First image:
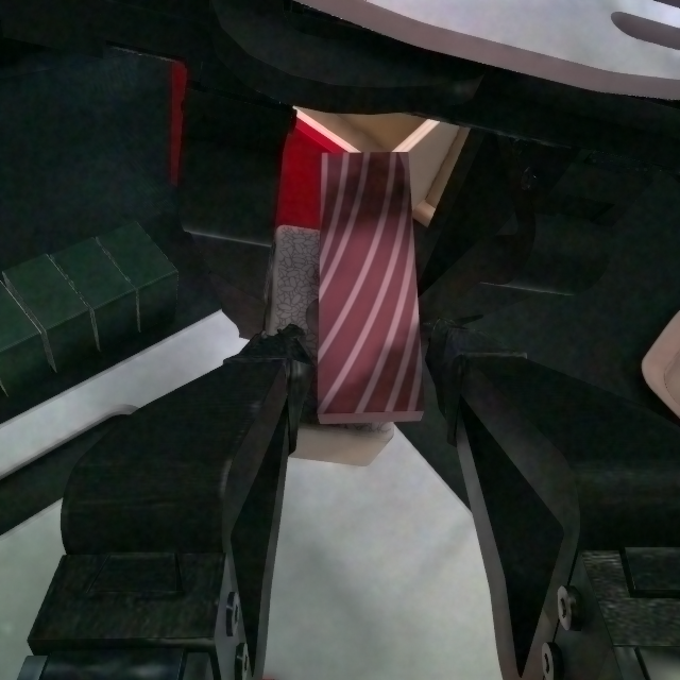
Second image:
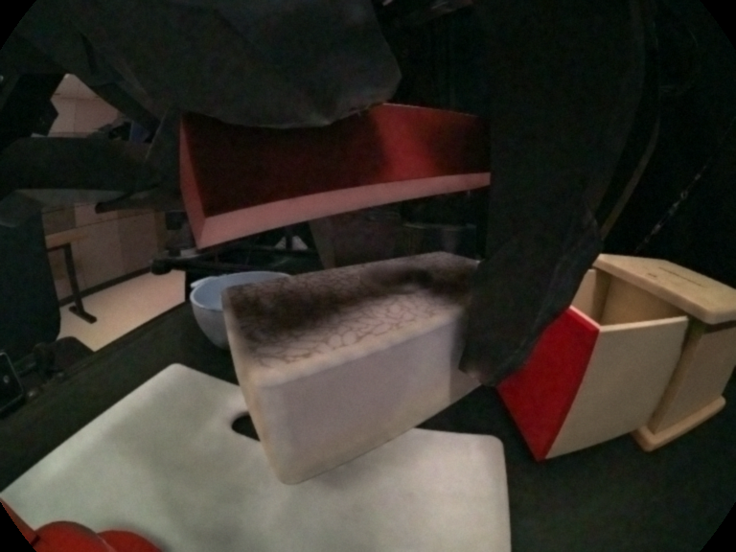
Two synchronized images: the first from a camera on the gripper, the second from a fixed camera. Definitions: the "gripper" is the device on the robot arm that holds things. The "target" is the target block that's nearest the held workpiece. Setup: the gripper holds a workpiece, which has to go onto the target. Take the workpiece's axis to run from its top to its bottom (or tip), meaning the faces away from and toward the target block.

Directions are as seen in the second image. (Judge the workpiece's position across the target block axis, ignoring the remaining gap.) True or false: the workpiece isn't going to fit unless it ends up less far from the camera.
False
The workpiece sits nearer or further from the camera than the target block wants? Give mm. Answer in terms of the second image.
Nearer, 4.9 mm.
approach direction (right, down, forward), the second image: [-0.02, 0.96, 0.29]
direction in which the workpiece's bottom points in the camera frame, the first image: [0.04, 0.40, 0.92]
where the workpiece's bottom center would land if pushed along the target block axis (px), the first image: (352, 321)
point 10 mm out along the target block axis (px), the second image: (398, 224)
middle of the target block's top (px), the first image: (333, 316)
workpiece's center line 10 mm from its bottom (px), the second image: (400, 141)
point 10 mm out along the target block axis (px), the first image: (341, 296)
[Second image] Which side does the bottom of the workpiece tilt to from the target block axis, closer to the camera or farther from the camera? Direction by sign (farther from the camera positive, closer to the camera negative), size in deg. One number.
-6.4
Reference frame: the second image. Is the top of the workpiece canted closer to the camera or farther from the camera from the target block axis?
farther
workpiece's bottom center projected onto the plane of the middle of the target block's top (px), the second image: (410, 279)
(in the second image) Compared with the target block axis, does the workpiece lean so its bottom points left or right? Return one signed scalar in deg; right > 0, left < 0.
+16.8
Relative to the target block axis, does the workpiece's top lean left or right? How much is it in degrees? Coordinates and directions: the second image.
16.8 degrees left
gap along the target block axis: 16.9 mm
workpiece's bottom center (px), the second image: (414, 191)
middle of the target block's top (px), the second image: (397, 271)
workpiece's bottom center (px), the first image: (367, 288)
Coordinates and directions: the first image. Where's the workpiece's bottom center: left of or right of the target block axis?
right
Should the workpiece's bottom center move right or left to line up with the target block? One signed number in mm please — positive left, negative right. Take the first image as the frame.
+5.6
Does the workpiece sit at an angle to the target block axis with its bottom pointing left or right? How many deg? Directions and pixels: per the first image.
11.9 degrees right
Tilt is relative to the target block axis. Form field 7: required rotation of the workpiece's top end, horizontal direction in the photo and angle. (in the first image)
Right, 11.9°
